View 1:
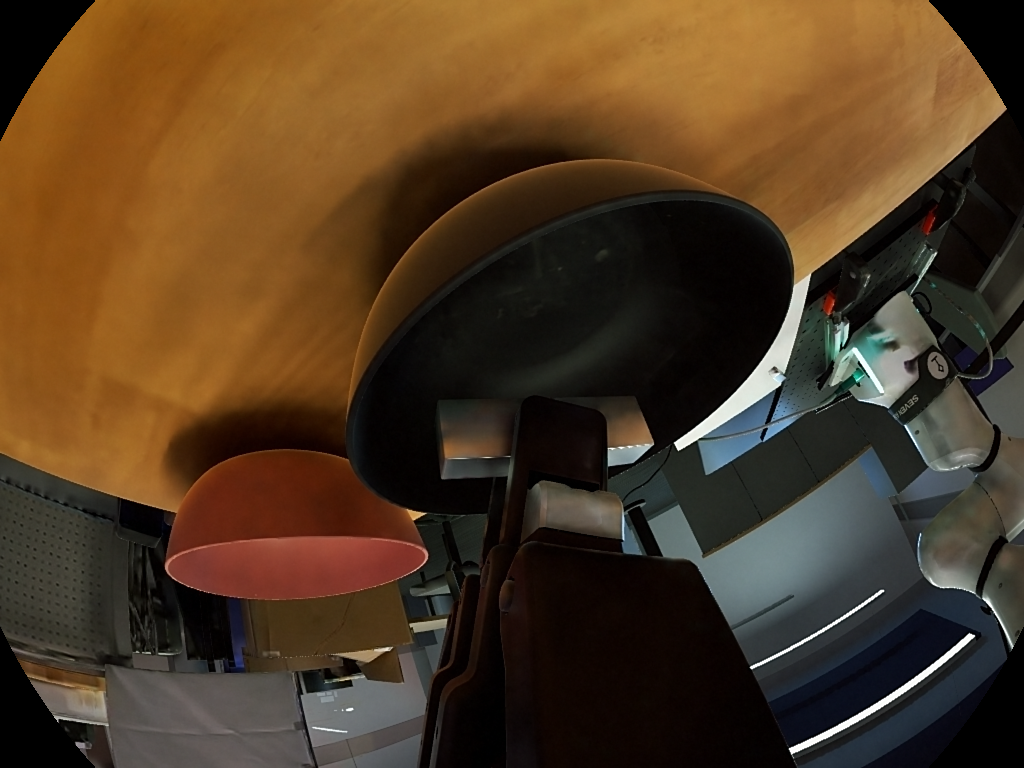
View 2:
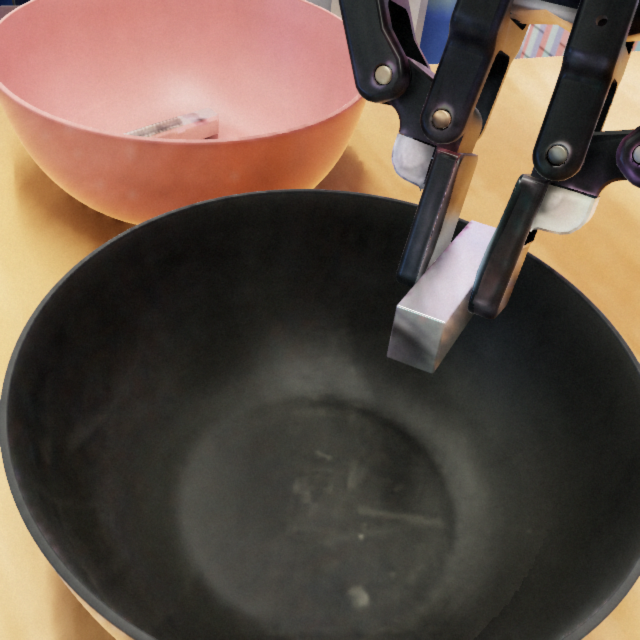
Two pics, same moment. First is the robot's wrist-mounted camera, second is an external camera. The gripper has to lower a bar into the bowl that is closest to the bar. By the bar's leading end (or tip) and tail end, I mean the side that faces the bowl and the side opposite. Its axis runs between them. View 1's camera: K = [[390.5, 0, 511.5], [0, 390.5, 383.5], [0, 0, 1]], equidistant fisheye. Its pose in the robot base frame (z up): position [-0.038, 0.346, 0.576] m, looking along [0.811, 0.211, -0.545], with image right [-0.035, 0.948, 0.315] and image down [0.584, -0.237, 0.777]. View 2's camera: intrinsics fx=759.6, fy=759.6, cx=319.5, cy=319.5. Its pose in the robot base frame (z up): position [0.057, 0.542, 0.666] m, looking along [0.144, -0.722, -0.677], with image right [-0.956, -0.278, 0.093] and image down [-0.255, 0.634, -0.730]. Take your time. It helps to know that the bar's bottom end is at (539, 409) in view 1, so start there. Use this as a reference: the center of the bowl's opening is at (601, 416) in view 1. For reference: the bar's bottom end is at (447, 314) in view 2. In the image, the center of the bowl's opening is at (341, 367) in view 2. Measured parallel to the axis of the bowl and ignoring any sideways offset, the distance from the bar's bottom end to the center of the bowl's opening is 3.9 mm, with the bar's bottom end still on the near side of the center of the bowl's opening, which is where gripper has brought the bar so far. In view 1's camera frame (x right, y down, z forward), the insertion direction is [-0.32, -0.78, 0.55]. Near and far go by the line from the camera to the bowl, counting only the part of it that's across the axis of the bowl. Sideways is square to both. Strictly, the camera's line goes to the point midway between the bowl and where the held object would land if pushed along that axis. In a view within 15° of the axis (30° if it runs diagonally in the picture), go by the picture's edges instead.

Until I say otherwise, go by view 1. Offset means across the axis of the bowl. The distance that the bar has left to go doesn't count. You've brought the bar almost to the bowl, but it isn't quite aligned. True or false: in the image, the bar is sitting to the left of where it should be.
True

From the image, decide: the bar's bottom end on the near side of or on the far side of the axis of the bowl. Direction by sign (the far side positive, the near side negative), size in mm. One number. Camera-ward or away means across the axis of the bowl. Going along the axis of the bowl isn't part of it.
-32.2

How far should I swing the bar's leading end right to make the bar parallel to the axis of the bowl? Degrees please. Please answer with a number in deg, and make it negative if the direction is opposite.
-8
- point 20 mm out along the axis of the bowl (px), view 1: (626, 464)
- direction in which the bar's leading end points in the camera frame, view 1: [-0.19, -0.82, 0.54]
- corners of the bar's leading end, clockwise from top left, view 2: (459, 264), (499, 277), (432, 375), (385, 357)
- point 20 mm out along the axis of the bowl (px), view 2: (350, 311)
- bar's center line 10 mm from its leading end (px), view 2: (454, 284)
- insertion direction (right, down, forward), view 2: [-0.09, 0.73, 0.68]
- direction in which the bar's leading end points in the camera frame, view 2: [-0.10, 0.81, 0.57]
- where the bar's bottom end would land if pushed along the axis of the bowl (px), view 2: (444, 324)
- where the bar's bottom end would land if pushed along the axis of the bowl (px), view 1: (535, 398)

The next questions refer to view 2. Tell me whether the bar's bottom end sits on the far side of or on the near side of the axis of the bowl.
far side
